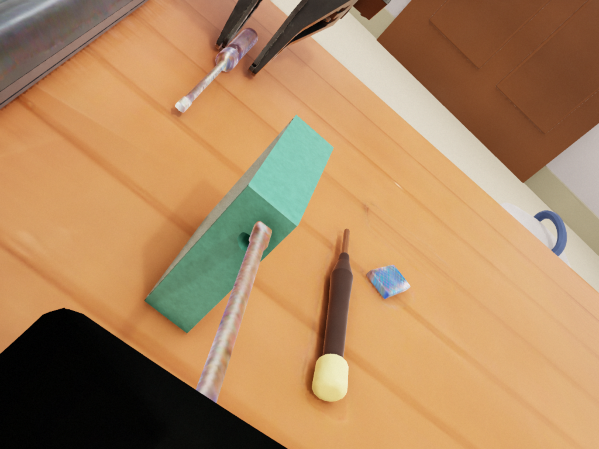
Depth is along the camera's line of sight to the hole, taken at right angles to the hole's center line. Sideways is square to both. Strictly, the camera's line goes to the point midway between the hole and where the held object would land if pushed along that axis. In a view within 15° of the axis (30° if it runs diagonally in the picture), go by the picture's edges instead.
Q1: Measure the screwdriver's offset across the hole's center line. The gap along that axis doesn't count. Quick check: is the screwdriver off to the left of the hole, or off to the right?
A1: It's off to the right.
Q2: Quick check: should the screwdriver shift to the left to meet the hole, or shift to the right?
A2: It should shift to the left.
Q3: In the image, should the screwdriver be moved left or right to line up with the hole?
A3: Left
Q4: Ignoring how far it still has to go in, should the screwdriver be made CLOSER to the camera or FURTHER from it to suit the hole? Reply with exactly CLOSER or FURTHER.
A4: FURTHER
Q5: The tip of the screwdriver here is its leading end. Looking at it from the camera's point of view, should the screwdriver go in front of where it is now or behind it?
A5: behind
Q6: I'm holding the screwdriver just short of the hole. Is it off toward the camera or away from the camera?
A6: It's off toward the camera.
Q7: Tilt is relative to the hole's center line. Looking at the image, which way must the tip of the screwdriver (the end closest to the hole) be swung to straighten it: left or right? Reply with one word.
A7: right
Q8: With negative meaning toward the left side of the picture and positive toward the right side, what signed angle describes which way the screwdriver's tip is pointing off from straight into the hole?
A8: -5°
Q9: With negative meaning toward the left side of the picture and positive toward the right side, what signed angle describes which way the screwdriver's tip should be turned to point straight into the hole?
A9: +5°
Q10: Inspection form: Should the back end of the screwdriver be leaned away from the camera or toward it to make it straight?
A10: The back end should be leaned 8° away from the camera.
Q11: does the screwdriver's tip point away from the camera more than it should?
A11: yes
